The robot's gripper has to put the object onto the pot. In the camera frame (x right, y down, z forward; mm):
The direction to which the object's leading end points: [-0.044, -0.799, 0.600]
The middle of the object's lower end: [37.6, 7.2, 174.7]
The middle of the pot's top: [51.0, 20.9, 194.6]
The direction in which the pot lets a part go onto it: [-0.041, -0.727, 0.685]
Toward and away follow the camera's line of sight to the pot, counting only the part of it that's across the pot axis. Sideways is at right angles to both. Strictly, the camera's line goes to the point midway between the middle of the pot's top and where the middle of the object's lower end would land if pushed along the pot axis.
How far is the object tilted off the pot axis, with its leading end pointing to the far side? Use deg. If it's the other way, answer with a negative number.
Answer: -6
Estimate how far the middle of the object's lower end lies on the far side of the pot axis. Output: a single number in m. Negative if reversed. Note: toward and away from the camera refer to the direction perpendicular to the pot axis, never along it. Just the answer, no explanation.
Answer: -0.027
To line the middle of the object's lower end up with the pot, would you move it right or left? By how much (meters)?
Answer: 0.005 m right
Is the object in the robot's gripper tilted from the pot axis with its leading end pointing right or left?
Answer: Right
